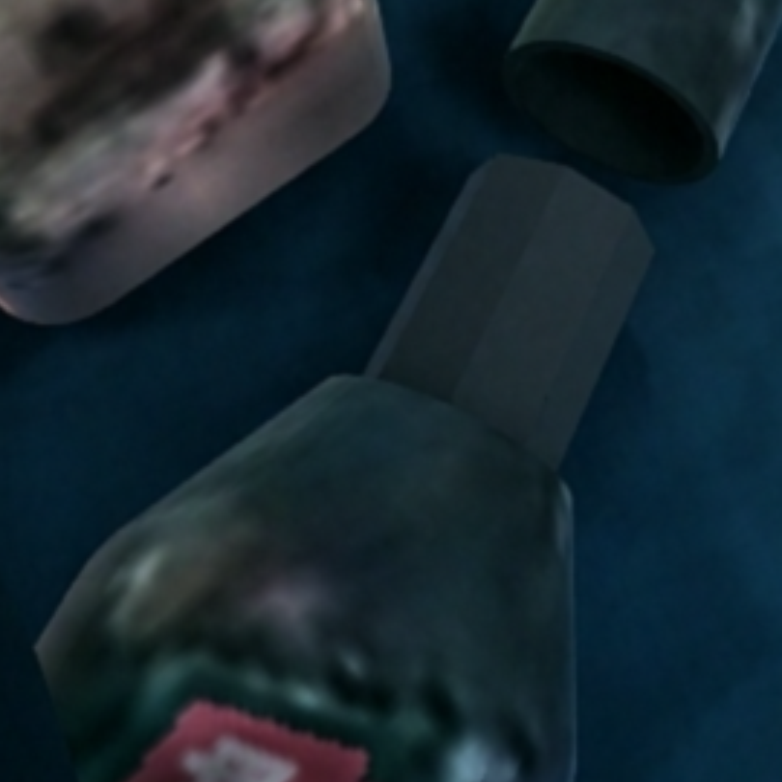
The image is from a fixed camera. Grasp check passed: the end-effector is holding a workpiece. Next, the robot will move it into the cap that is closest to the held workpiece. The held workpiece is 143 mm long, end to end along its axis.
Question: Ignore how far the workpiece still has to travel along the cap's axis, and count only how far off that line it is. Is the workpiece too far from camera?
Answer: Yes
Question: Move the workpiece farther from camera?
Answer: No
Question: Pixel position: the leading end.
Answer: x=562, y=211
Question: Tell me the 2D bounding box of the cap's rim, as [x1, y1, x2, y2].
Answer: [515, 50, 704, 176]
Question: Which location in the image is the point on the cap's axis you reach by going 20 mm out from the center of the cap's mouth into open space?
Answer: x=535, y=262
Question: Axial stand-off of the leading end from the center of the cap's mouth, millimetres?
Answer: 12.5 mm
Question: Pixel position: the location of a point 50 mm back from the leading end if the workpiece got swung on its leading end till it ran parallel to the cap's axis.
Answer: x=343, y=646
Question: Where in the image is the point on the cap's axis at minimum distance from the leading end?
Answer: x=563, y=205
